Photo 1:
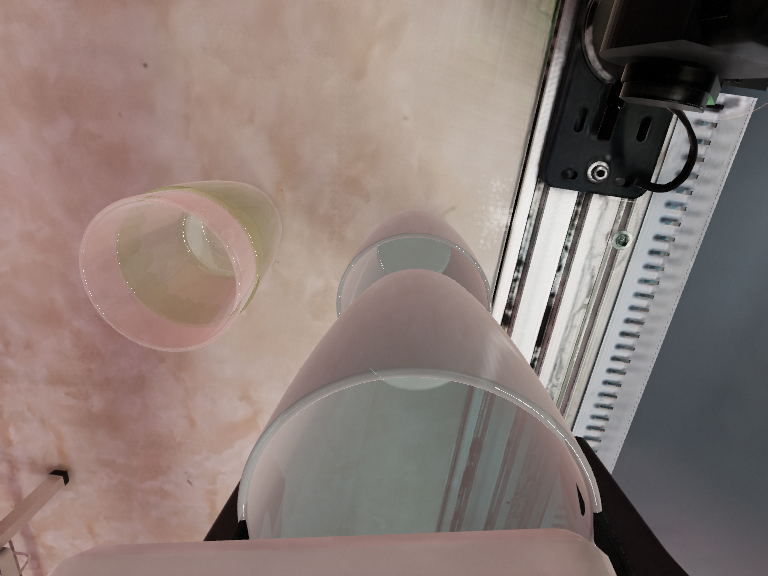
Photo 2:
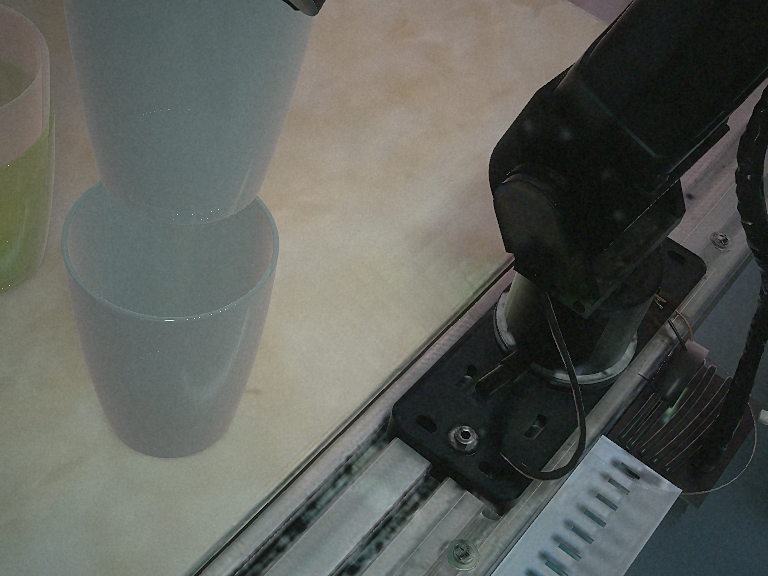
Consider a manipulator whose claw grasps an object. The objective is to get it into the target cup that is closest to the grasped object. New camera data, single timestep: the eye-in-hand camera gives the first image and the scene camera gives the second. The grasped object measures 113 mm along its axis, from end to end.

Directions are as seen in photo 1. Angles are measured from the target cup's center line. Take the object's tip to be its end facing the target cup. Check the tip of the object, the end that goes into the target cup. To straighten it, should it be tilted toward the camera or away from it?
Toward the camera
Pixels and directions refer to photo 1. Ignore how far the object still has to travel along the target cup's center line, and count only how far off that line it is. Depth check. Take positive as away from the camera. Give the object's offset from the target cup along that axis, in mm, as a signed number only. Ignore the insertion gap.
-4
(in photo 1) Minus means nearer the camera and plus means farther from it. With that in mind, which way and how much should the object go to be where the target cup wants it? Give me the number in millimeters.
+4 mm
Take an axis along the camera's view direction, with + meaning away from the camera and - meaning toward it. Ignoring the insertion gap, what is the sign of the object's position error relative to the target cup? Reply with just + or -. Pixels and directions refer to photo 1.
-
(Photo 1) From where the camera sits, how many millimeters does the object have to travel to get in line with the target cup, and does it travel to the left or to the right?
1 mm, to the left
